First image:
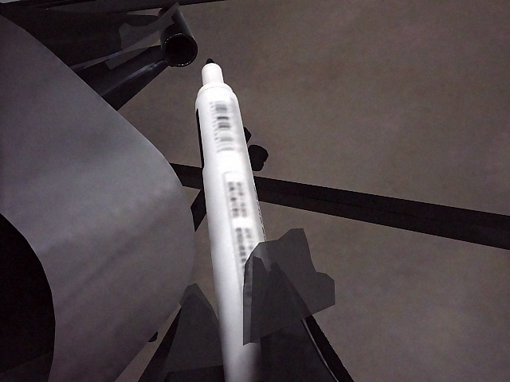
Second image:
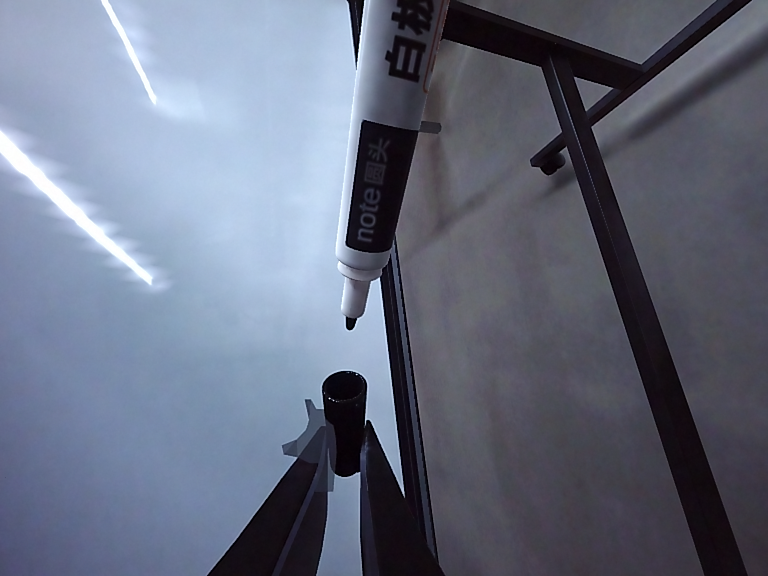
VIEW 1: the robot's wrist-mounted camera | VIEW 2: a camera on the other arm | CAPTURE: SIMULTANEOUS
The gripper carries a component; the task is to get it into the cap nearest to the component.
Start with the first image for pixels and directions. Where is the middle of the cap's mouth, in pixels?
x=180, y=50

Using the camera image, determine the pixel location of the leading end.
x=209, y=59

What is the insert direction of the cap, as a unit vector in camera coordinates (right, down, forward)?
[-0.24, -0.59, 0.77]

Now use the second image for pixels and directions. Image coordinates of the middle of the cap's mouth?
x=344, y=385

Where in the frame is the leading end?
x=349, y=329

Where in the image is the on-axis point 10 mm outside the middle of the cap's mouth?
x=344, y=359

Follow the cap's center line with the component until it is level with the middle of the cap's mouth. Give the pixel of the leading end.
x=349, y=365

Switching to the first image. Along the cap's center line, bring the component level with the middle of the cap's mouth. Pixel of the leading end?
x=203, y=44

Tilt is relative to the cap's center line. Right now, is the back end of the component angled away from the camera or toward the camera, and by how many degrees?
Away from the camera, 8.2 degrees

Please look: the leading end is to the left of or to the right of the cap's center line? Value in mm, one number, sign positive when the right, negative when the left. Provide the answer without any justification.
10

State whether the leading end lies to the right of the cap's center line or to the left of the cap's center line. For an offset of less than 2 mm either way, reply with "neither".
right

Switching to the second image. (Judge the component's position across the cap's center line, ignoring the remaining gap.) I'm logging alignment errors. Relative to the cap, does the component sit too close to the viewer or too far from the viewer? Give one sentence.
It sits too far from the viewer.
